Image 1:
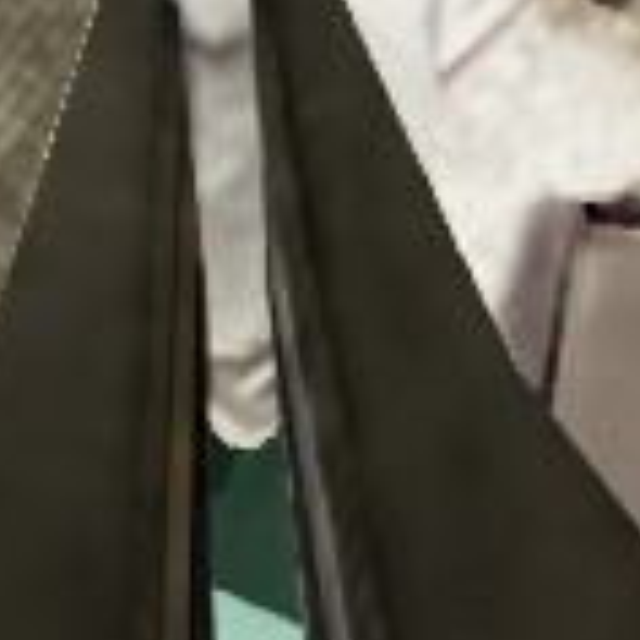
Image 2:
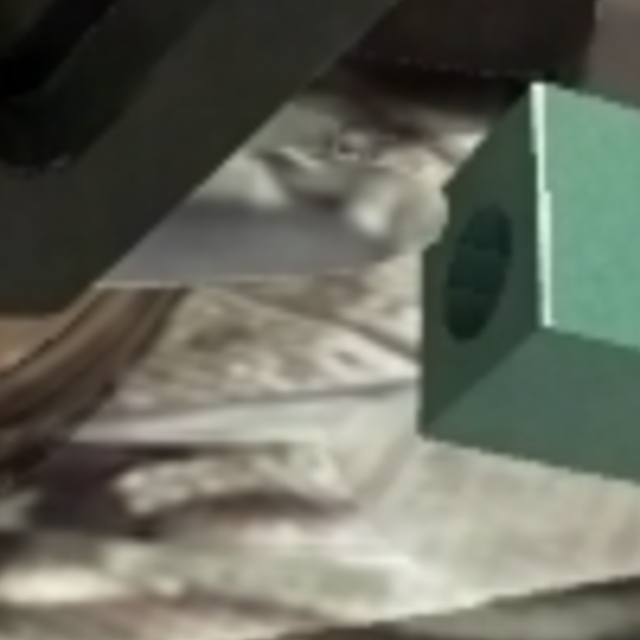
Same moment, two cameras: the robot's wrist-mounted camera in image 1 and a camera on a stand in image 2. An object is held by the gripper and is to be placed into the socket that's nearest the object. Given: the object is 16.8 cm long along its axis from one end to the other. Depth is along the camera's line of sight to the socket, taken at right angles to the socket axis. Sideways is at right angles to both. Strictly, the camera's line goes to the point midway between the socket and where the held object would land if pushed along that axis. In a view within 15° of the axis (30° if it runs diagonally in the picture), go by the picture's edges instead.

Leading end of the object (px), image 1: [247, 416]
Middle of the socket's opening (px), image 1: [196, 409]
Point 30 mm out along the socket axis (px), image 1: [267, 182]
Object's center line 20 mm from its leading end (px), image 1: [231, 232]
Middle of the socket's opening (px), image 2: [476, 272]
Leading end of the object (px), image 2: [436, 213]
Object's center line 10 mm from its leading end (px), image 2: [311, 213]
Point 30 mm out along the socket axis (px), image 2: [86, 172]
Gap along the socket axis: 3.7 mm
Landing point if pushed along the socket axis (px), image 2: [481, 224]
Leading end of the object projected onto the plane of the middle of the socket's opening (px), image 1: [238, 441]
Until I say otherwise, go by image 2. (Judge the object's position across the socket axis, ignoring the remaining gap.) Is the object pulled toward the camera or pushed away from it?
pushed
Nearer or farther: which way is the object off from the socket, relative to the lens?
Farther
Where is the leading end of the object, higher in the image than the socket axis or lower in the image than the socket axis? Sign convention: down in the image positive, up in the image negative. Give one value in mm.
-3.4
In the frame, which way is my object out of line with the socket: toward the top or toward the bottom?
top
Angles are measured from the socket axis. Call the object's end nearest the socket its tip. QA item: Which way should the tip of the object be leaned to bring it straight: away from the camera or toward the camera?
The tip should be leaned 6° toward the camera.
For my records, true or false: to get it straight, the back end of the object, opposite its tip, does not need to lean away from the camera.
False
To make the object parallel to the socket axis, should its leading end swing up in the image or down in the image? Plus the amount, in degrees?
13° down
